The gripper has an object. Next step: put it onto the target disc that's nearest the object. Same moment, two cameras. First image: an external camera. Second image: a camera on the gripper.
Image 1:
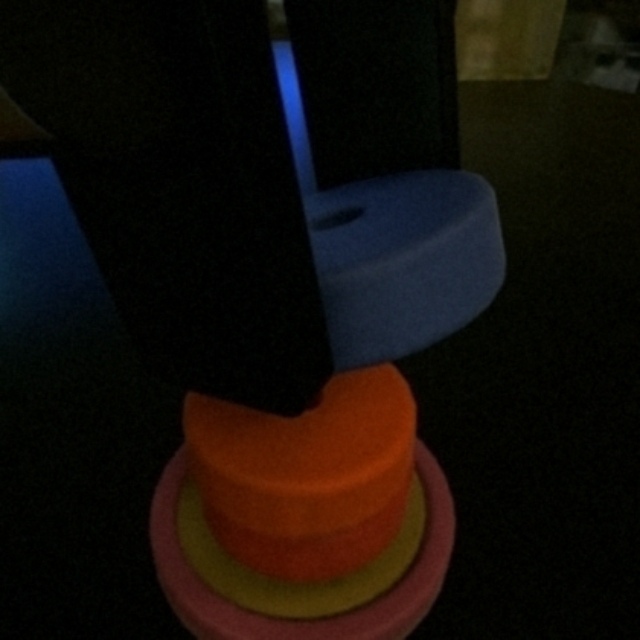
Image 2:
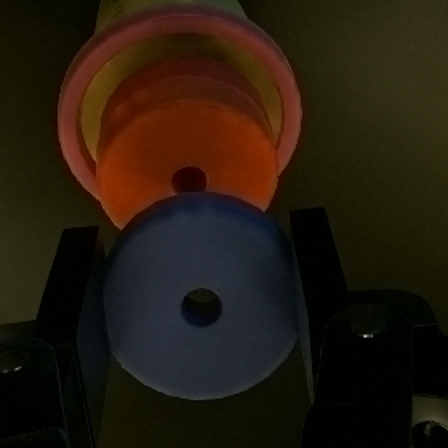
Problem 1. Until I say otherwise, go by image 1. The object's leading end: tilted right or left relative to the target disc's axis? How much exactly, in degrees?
right, 19°
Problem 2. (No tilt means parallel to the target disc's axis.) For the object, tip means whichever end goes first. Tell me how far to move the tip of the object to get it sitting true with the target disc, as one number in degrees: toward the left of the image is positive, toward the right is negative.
19°
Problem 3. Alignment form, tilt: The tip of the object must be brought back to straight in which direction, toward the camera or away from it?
The tip must be brought back 5° away from the camera.
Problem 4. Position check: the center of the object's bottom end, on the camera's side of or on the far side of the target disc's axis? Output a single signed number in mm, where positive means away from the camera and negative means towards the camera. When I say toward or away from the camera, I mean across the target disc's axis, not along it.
-4.5
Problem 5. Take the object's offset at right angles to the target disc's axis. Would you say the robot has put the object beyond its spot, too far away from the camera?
No
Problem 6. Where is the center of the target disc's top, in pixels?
(301, 394)
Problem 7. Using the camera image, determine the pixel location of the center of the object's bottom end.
(359, 297)
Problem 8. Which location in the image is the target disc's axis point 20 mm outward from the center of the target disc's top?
(303, 284)
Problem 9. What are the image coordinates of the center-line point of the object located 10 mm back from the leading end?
(337, 225)
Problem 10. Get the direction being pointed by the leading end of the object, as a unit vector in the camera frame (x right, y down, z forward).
[0.29, 0.86, 0.41]
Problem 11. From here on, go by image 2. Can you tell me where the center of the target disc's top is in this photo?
(189, 182)
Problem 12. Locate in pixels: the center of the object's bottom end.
(202, 284)
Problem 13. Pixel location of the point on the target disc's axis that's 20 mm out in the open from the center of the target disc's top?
(199, 243)
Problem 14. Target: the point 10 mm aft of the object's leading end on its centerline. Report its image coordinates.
(201, 305)
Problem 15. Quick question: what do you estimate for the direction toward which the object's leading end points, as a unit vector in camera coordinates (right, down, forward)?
[-0.05, -0.23, 0.97]
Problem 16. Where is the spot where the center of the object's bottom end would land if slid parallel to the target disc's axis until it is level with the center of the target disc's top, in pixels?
(191, 217)
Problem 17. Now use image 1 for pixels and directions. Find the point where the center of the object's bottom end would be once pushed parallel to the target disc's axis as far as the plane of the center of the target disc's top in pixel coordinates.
(349, 416)
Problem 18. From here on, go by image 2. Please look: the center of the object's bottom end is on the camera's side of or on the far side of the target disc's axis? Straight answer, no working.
far side
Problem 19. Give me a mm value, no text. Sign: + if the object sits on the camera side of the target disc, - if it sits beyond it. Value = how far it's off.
-8.8
